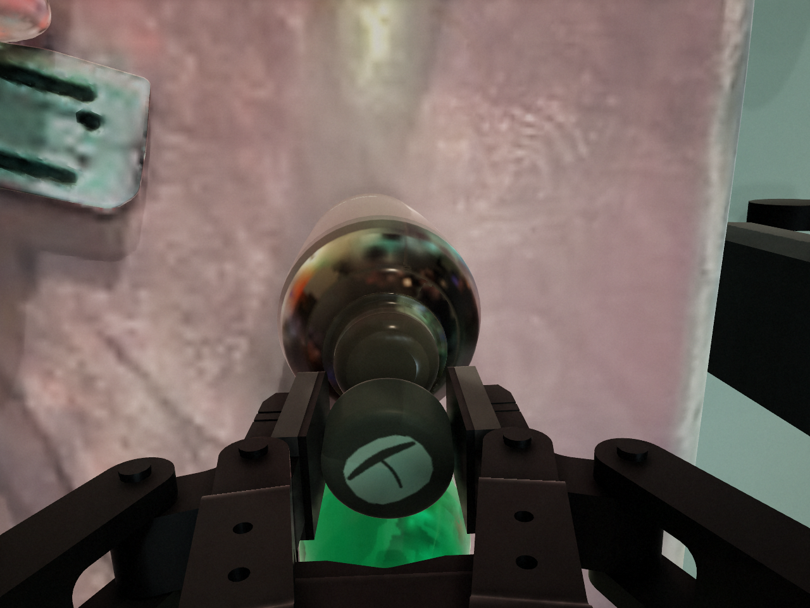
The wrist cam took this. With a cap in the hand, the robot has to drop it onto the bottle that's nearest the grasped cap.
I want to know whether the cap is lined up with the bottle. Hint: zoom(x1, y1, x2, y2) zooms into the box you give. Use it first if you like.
zoom(230, 260, 540, 570)
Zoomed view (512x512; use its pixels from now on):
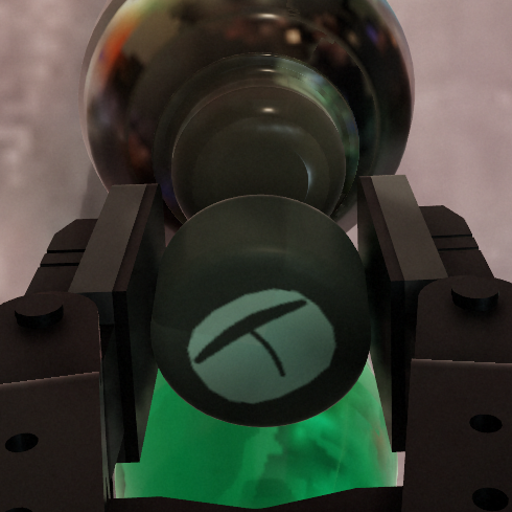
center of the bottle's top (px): [261, 184]
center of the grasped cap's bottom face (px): [262, 278]
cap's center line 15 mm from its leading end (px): [263, 345]
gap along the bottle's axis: 5.0 mm
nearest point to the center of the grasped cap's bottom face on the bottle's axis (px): [264, 197]
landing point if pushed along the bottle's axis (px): [259, 264]

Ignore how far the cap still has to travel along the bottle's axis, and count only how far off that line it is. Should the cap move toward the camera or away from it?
toward

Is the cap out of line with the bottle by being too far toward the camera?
No

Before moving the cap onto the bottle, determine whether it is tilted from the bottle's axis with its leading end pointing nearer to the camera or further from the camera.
nearer

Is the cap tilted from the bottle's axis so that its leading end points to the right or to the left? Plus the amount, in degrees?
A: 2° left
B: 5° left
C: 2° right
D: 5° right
D
